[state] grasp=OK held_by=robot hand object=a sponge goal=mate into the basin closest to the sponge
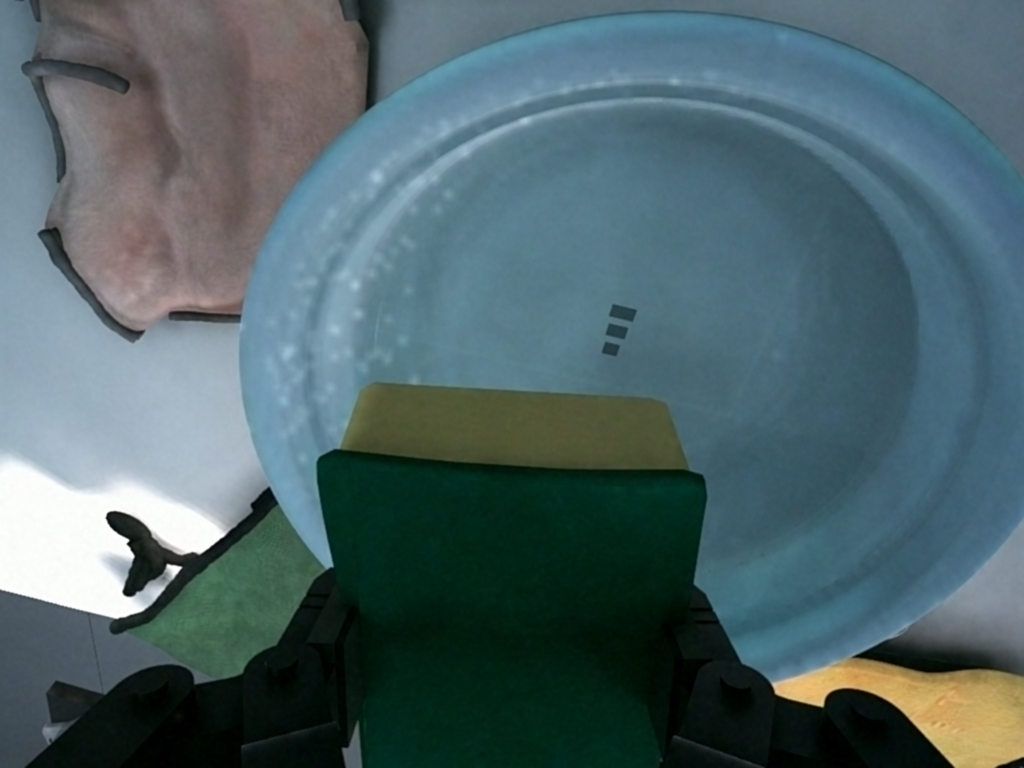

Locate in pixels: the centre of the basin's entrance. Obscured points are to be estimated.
(617, 429)
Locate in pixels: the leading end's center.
(511, 562)
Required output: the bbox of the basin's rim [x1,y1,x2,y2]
[317, 97, 966, 629]
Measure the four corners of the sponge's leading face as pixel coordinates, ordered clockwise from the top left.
(357, 379), (675, 390), (628, 700), (389, 690)
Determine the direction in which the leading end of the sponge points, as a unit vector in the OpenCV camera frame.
[0.04, -0.46, 0.89]
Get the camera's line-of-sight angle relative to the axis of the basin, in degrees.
36
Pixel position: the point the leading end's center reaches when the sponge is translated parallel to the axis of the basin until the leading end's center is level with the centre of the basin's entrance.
(541, 384)
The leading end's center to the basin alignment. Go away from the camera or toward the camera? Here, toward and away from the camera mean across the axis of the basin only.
away
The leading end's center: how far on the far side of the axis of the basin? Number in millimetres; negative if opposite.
-17
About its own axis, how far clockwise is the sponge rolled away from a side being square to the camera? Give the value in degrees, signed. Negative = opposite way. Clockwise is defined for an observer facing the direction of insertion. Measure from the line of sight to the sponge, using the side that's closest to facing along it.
-1
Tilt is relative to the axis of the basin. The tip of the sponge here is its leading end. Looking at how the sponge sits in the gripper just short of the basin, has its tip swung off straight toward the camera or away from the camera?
Its tip has swung 5° away from the camera.
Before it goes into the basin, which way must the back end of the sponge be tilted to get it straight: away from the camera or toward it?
The back end must be tilted 5° away from the camera.
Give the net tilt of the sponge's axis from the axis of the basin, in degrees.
7
